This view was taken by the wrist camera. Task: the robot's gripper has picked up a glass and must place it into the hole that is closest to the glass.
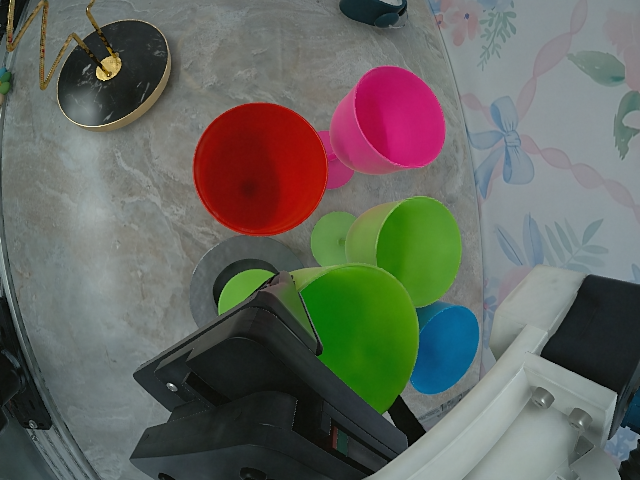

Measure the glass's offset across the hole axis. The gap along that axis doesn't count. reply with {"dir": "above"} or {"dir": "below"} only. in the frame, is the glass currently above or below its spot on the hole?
{"dir": "below"}

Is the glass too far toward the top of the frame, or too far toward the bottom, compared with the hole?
Too far toward the bottom

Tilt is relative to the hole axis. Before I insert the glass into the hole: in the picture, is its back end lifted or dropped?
Lifted

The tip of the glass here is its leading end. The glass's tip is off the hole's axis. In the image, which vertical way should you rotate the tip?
Up

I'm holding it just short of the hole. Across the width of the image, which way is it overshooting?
To the right.

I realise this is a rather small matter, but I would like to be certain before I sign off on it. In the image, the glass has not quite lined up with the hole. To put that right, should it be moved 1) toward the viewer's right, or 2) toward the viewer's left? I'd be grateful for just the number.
2

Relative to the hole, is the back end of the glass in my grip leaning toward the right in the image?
Yes

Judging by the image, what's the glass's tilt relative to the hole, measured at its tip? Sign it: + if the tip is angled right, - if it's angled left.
-9.2°
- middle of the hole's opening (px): (250, 297)
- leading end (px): (256, 308)
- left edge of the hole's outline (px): (211, 299)
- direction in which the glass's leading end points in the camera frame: [-0.46, 0.09, 0.88]

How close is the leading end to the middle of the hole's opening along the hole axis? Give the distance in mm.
Hard to tell when looking along the axis: probably 10 to 42 mm. A look from the side would settle it.
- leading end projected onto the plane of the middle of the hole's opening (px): (254, 302)
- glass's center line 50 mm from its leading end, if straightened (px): (263, 324)
